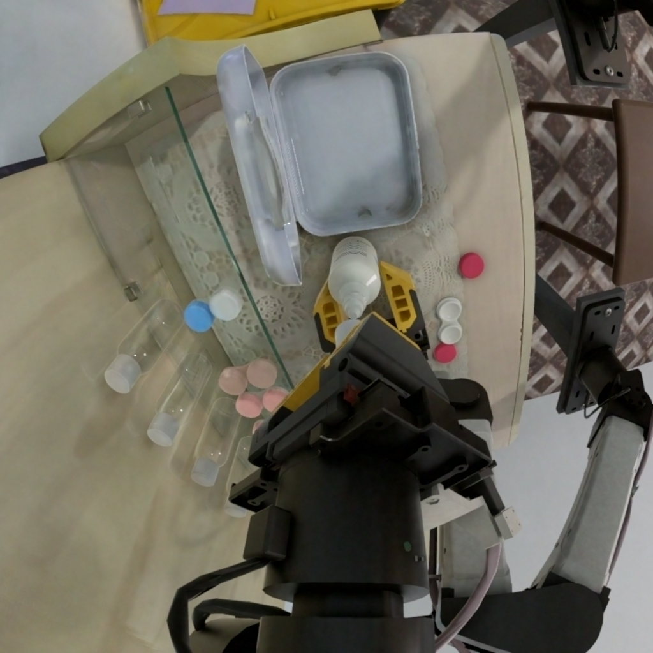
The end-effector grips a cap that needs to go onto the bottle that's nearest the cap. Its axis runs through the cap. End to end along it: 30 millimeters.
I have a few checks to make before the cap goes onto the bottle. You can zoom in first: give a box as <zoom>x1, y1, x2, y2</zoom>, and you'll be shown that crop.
<zoom>280, 270, 380, 370</zoom>
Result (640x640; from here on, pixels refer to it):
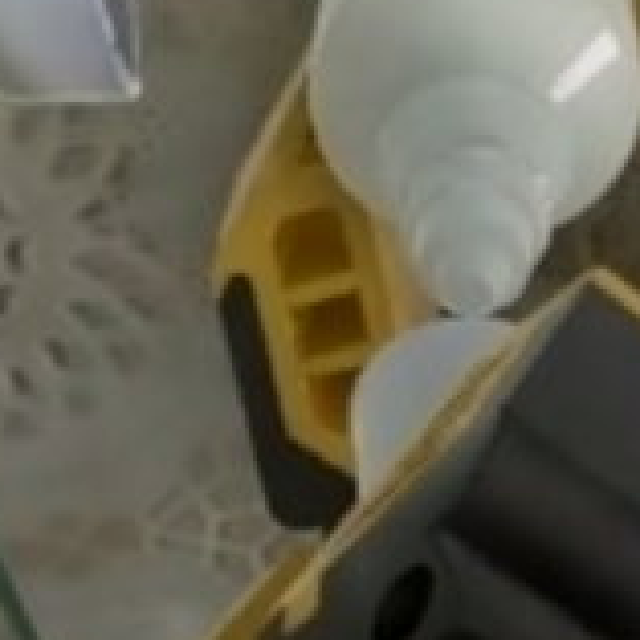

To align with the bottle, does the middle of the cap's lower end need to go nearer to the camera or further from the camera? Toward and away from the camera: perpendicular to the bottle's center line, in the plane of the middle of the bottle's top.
nearer

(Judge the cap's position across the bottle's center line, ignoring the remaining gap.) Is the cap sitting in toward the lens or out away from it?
out

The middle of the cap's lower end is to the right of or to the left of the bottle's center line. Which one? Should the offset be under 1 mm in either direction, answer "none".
none

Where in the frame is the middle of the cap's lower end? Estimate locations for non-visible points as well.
(469, 414)

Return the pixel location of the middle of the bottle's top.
(472, 296)

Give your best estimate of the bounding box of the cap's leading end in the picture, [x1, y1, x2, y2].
[351, 314, 587, 507]

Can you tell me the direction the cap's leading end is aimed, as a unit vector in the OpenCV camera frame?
[0.05, -0.55, 0.83]

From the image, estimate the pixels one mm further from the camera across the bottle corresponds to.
7.7

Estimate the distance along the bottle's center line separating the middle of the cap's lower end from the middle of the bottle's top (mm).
19.4 mm

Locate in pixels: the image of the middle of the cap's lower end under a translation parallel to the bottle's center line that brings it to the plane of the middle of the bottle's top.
(469, 315)

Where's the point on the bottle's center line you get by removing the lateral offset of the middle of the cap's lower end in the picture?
(473, 393)
